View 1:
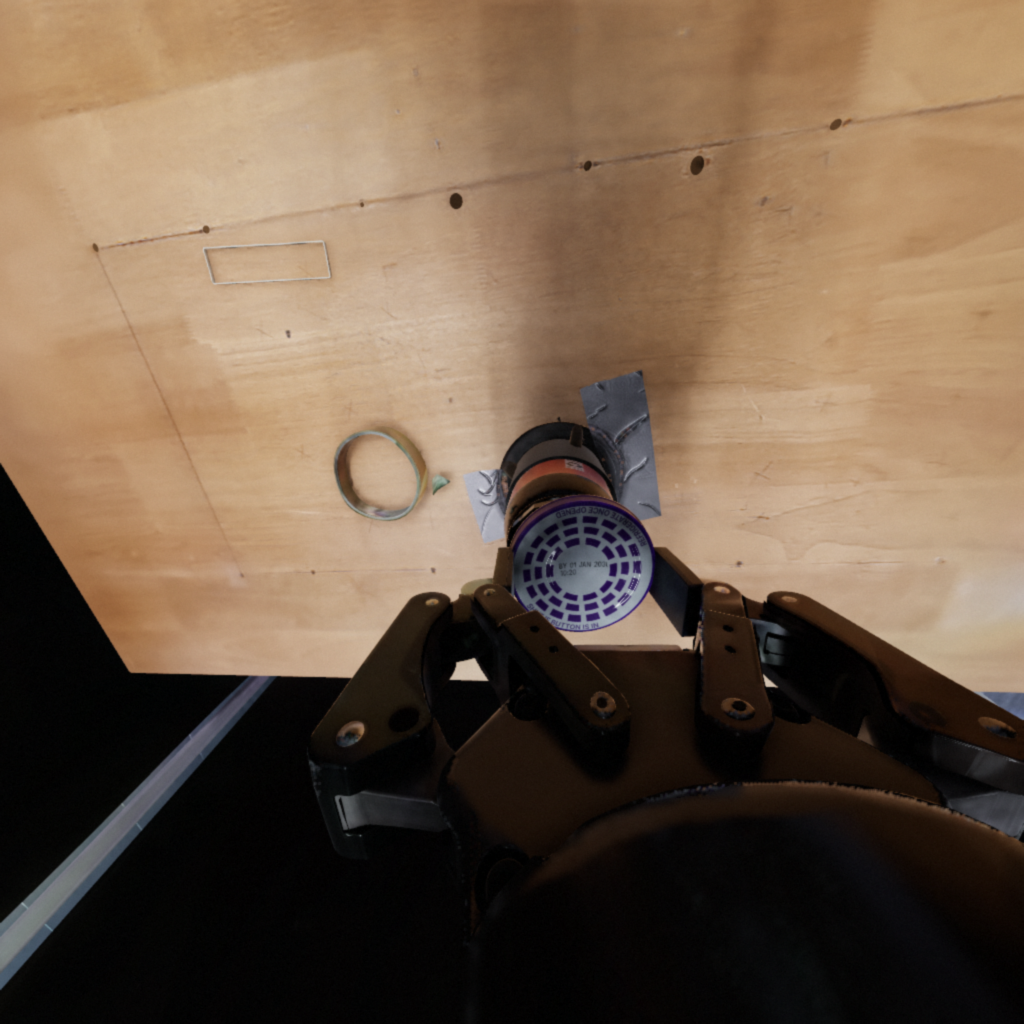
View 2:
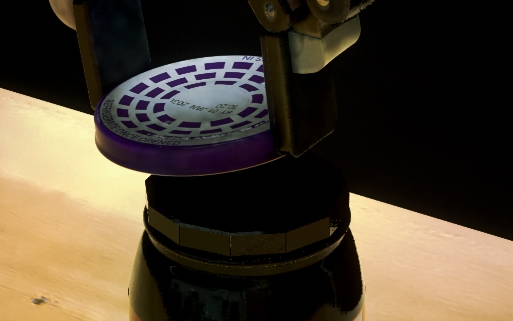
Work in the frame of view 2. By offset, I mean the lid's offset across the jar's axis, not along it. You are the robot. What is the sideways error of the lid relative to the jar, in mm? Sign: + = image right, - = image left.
-10.2 mm
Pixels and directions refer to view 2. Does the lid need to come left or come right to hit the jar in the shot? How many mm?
Right, 10.2 mm
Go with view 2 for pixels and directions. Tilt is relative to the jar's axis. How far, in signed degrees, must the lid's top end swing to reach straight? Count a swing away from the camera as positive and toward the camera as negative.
-2°
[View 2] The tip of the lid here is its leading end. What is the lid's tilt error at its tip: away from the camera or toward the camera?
The tip is off by 2° toward the camera.
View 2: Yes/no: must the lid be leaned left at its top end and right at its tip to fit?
no
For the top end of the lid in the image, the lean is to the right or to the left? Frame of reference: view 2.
left
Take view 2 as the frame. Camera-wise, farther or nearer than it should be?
Nearer
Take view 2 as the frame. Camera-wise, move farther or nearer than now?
Farther
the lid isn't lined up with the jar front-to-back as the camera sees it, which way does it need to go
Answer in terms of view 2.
back, away from the camera
